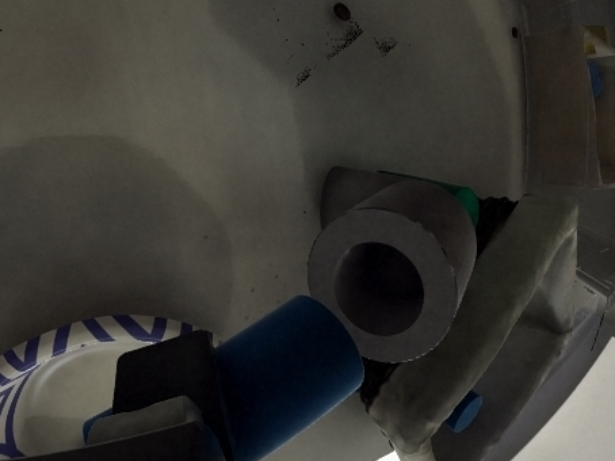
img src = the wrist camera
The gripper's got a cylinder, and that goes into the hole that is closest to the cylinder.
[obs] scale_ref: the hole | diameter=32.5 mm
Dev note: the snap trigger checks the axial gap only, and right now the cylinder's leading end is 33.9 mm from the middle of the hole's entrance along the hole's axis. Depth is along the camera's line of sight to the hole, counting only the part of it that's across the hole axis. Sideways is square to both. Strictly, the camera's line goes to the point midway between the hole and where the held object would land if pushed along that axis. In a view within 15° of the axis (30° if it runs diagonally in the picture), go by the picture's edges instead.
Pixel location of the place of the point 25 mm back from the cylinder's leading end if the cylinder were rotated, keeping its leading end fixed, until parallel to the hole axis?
x=265, y=398
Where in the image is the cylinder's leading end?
x=325, y=342
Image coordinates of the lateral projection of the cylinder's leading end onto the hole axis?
x=326, y=344
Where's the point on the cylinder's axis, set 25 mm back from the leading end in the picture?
x=244, y=399
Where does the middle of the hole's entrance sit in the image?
x=376, y=291
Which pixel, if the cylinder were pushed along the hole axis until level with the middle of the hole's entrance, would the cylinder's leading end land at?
x=376, y=289
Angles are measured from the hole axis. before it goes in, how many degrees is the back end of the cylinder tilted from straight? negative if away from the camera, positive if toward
-24.1°
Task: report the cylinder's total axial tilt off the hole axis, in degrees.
25.2 deg
